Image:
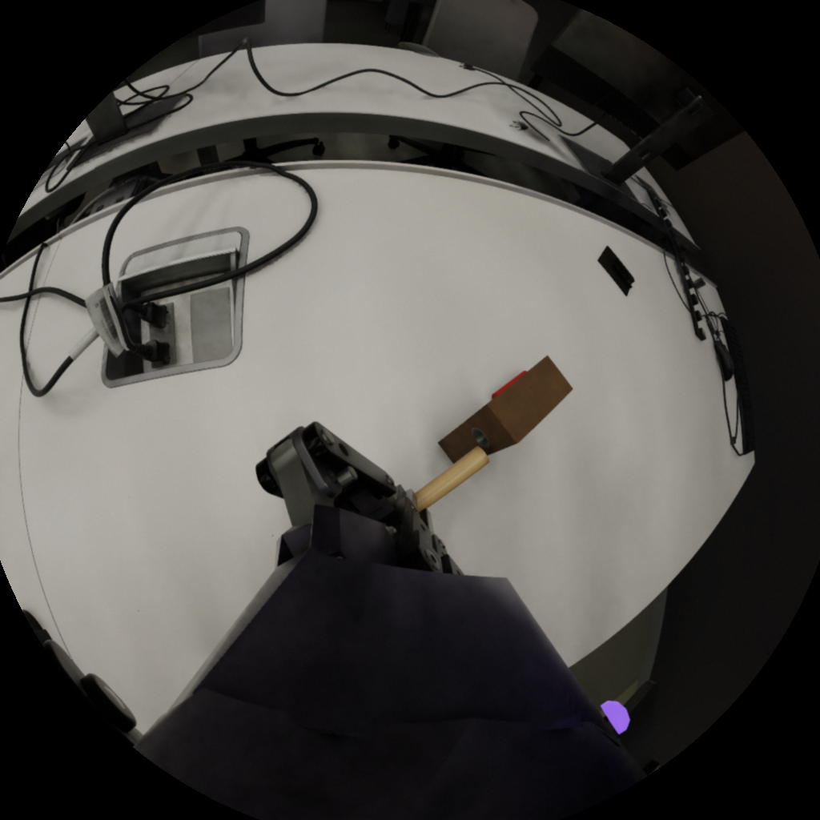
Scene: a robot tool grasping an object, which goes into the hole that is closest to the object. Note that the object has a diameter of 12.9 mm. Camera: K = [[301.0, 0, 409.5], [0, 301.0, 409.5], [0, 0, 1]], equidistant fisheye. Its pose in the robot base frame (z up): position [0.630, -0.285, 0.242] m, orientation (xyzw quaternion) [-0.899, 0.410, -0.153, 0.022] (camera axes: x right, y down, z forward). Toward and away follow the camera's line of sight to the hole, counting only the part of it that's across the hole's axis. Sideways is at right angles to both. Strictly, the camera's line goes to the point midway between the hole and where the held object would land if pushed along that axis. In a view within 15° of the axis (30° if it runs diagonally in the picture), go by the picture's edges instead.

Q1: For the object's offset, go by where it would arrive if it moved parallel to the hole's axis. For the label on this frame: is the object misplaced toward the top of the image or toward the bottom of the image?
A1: Bottom
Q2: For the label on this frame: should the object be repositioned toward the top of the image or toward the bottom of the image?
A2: Top
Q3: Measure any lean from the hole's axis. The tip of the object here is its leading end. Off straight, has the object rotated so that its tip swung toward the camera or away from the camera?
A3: Toward the camera
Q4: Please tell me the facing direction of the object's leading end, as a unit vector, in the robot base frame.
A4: [0.96, -0.25, 0.14]
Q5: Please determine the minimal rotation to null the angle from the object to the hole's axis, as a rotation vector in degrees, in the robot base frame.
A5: [2, 8, 0]
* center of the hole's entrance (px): [480, 437]
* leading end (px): [482, 454]
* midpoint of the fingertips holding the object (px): [406, 509]
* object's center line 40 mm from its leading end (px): [431, 493]
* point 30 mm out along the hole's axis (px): [444, 466]
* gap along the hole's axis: 4.9 mm
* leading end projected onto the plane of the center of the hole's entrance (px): [488, 449]
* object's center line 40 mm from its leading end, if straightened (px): [433, 494]
